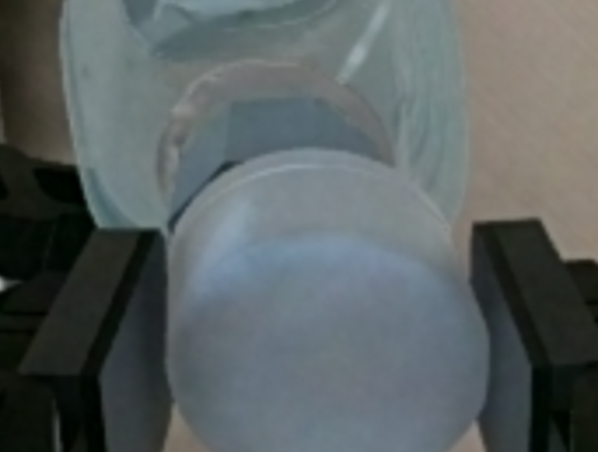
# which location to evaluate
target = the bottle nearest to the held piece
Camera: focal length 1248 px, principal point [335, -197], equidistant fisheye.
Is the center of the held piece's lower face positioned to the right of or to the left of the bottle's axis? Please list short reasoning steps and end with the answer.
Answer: Leading end at [312, 277], bottle at [279, 254]
Gap along the axis ≈ 11.0 mm
Pushed straight on, it lands at [312, 227]
Its miss has a component of 32.7 px to the right
Scale that way ≈ 8.49 px/mm
Offset = 32.7 / 8.49 = 3.9 mm
So: Right

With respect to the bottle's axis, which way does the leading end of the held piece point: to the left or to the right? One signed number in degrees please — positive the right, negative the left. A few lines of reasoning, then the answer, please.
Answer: Leading end at [312, 277]
20 mm back along its center line: [312, 381]
If it were straight, that would be at [314, 387]
The difference has a component of 2.5 px to the left
At about 10.51 px/mm, that's 2.5 / 10.51 = 0.2 mm
Its rear end leans asin(0.2 / 20) = 1° that way, so its leading end points to the right
So: 1

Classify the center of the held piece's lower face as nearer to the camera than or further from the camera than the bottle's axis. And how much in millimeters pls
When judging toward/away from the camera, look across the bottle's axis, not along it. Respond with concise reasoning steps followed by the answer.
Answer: Leading end at [312, 277], bottle at [279, 254]
Gap along the axis ≈ 11.0 mm
Pushed straight on, it lands at [312, 227]
Its miss has a component of 27.3 px nearer to the camera
Scale that way ≈ 7.14 px/mm
Offset = 27.3 / 7.14 = 3.8 mm
So: Nearer, 3.8 mm

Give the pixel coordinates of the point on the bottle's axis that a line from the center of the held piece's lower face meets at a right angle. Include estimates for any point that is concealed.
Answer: [277, 305]
